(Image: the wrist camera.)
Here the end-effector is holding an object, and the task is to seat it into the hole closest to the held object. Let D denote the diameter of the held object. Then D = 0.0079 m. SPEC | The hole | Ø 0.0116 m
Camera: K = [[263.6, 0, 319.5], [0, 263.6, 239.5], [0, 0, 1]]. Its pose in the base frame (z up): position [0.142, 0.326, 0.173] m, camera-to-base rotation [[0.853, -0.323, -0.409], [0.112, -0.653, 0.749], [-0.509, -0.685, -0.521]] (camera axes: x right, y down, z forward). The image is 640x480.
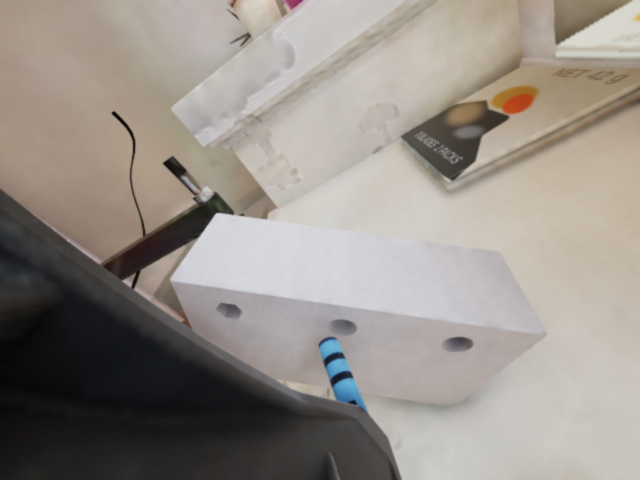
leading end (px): [327, 342]
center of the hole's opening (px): [342, 327]
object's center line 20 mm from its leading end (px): [347, 396]
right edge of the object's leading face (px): [336, 339]
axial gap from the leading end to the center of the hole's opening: 6 mm
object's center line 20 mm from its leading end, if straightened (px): [321, 401]

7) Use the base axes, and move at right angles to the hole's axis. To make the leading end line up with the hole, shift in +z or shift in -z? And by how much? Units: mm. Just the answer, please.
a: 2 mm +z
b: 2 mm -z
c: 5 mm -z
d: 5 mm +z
b

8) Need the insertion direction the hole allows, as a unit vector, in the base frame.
[0.00, 1.00, 0.00]

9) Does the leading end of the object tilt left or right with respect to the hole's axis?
left

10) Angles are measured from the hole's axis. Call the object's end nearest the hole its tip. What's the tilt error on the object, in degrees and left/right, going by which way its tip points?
24° left

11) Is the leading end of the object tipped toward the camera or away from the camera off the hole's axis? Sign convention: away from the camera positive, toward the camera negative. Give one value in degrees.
6

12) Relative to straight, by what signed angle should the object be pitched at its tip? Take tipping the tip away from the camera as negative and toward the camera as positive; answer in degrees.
+6°

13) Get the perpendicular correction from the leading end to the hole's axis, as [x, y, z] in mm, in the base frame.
[4.9, 0.0, -1.9]

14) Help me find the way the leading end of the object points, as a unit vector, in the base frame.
[-0.40, 0.91, 0.13]

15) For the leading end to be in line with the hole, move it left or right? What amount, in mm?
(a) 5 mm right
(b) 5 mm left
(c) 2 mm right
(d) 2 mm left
a
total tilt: 25 deg
